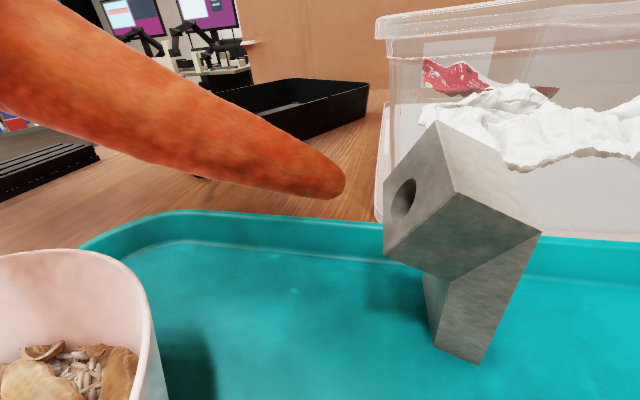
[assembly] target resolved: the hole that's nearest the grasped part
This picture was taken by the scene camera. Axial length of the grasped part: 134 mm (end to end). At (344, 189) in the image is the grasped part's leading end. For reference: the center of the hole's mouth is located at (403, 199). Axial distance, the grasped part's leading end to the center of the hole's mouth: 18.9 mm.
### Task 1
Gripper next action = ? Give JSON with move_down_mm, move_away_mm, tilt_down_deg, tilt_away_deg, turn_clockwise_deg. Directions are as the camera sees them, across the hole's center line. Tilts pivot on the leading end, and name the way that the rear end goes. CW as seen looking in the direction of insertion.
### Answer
{"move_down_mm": -3.9, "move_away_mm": 5.7, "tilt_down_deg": 0, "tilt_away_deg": 4, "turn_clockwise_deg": 0}
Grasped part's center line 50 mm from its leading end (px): (147, 102)
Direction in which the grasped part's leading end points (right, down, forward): [0.90, 0.37, 0.23]
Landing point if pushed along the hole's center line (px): (405, 215)
